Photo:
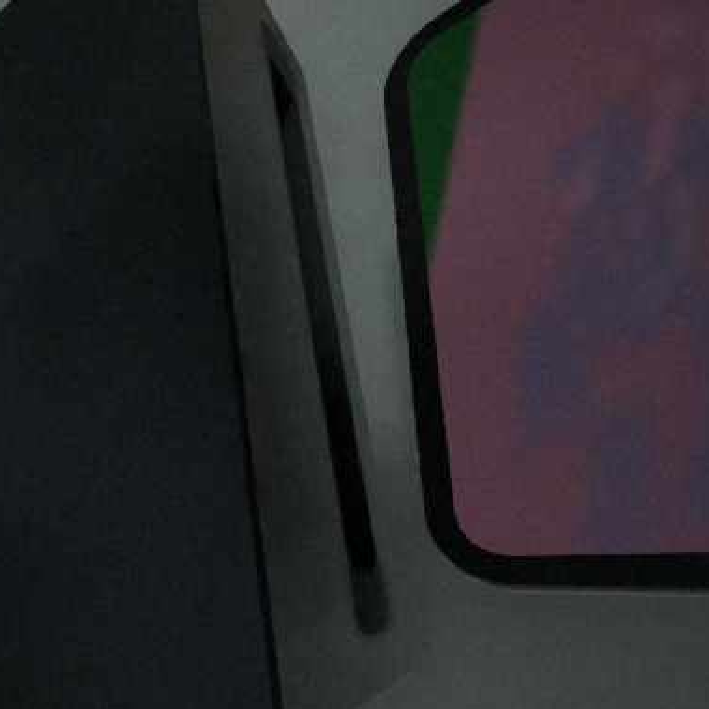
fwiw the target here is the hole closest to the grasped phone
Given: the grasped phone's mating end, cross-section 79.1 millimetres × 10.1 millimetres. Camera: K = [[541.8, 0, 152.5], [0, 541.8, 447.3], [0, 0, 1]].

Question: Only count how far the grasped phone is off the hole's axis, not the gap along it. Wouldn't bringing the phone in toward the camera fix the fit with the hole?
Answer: Yes
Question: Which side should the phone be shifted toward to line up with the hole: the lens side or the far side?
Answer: the lens side
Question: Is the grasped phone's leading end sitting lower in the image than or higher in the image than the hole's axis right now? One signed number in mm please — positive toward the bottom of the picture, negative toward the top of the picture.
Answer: 5.5
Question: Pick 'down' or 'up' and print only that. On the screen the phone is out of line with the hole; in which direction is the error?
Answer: down
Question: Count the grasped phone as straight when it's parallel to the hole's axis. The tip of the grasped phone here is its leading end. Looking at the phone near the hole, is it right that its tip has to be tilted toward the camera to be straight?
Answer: Yes
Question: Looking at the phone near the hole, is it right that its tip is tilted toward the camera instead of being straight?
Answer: No
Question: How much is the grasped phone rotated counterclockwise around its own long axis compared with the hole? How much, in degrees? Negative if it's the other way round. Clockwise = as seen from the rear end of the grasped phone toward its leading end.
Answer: -3
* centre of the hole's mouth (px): (318, 291)
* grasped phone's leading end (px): (409, 299)
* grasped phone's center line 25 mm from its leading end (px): (648, 219)
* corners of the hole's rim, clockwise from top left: (267, 50), (295, 98), (378, 572), (352, 573)
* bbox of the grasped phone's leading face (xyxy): [376, 74, 449, 559]
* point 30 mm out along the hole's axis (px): (573, 192)
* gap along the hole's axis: 10.7 mm
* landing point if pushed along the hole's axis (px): (334, 325)
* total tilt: 9°
